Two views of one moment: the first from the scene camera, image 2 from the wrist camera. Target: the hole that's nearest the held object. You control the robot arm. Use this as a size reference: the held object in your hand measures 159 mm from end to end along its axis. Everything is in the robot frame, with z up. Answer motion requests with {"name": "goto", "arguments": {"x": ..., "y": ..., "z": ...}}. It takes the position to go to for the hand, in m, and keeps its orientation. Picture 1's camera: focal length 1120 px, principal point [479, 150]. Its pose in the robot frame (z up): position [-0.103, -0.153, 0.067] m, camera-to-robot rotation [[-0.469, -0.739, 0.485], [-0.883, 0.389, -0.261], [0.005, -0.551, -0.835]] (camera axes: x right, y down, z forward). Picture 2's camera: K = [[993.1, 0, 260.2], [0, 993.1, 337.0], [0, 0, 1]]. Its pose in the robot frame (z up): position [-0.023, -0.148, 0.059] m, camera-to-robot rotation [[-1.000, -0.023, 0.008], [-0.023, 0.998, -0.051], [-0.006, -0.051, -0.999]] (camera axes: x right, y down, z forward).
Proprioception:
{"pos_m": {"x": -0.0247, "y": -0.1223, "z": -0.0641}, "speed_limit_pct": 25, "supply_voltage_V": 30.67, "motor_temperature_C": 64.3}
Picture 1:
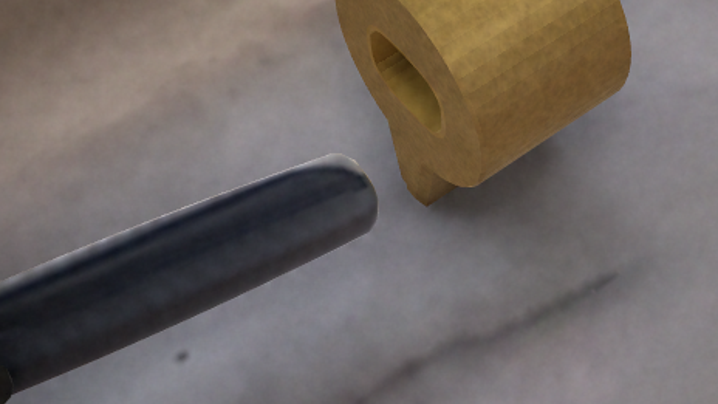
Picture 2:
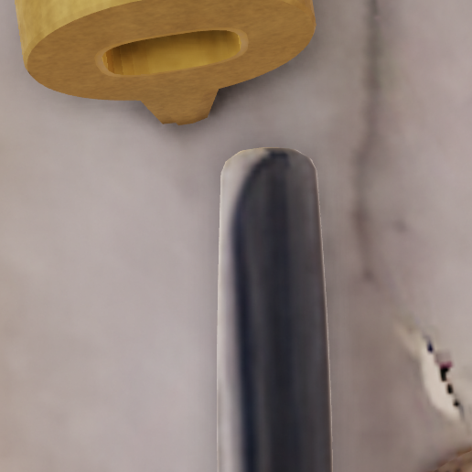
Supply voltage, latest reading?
30.67 V

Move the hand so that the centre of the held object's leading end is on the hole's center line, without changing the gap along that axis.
{"name": "goto", "arguments": {"x": -0.0146, "y": -0.1205, "z": -0.0621}}

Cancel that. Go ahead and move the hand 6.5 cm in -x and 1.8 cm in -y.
{"name": "goto", "arguments": {"x": -0.0897, "y": -0.1403, "z": -0.0641}}
